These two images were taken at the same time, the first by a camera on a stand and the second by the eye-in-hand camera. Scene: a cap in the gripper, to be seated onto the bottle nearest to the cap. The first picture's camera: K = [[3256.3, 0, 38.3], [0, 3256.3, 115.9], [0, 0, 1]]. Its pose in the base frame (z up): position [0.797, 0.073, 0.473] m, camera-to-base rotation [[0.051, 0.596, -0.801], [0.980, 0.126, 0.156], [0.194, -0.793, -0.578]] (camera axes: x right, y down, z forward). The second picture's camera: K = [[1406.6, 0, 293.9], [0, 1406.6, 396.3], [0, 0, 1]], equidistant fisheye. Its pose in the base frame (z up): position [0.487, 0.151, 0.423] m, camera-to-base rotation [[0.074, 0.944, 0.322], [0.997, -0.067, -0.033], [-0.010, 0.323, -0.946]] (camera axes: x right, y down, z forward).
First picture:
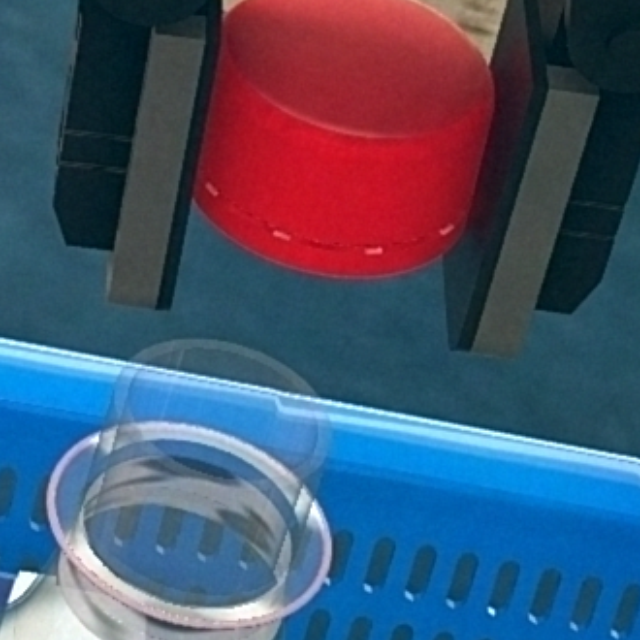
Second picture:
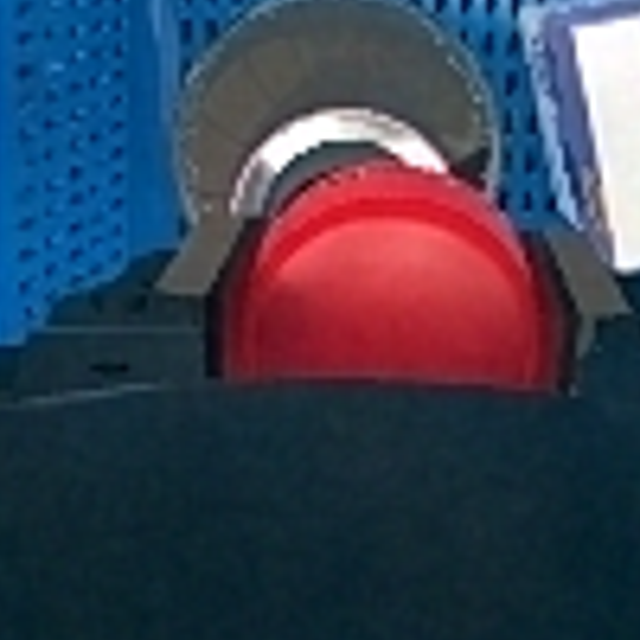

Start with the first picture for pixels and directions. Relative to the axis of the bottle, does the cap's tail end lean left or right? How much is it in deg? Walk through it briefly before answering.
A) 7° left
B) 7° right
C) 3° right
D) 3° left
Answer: Leading end at [324, 183]
10 mm back along its center line: [343, 109]
If it were straight, that would be at [348, 108]
The difference has a component of 4.7 px left
At about 9.67 px/mm, that's 4.7 / 9.67 = 0.5 mm
Its tail end leans asin(0.5 / 10) = 3° that way, so its leading end points right
Final answer: D
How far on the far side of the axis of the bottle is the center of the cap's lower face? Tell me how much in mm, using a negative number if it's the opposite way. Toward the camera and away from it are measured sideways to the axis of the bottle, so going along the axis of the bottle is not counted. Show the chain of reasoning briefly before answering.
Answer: The first picture: leading end at [324, 183], bottle at [223, 412]
The second picture: leading end at [391, 300], bottle at [349, 250]
Let g be the gap along the axis, d the offset away from the first picture's camera, and s the offset to the right in the first picture
s ≈ 3.1 mm
In the first picture it looks 26.2 mm out along the axis: 0.77 g + 0.64 d = 26.2
In the second picture it looks 5.9 mm out along the axis: 0.22 g - 0.91 d + 0.34 s = 5.9
Solving: g = 32.0 mm, d = 2.4 mm
Final answer: 2.4
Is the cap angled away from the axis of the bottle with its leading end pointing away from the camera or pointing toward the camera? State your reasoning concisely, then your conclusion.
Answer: If it were straight, the cap would be seen about 55° from end-on
It's seen about 53° from end-on
Its tail end leans 55 - 53 = 2° toward the camera, so its leading end points away from the camera
Final answer: away
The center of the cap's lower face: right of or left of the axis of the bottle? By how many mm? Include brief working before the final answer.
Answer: Leading end at [324, 183], bottle at [223, 412]
Gap along the axis ≈ 31.9 mm
Pushed straight on, it lands at [254, 407]
Its miss has a component of 28.3 px right
Scale that way ≈ 9.04 px/mm
Offset = 28.3 / 9.04 = 3.1 mm
Final answer: right, 3.1 mm
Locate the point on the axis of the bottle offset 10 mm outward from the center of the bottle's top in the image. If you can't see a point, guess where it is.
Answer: [244, 344]
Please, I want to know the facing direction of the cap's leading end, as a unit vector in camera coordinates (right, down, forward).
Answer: [-0.14, 0.79, 0.60]
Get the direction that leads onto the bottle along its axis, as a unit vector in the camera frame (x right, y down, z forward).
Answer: [-0.19, 0.79, 0.58]
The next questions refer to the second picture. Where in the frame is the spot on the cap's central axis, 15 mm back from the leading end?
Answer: [391, 343]
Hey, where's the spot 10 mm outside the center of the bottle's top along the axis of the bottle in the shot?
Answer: [352, 268]
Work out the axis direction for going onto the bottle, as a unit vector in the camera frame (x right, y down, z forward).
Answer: [0.01, -0.32, 0.95]
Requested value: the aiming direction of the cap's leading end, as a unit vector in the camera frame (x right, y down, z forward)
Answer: [0.07, -0.35, 0.94]
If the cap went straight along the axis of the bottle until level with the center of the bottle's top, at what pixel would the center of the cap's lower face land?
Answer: [377, 237]
